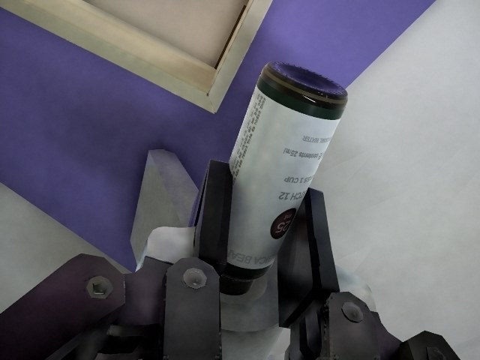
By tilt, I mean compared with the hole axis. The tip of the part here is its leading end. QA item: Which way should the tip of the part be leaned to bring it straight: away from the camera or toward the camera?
The tip should be leaned 3° away from the camera.
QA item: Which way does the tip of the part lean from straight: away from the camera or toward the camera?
The tip leans 3° toward the camera.
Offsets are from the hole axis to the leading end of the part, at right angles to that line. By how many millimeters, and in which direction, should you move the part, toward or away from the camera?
2.6 mm away from the camera
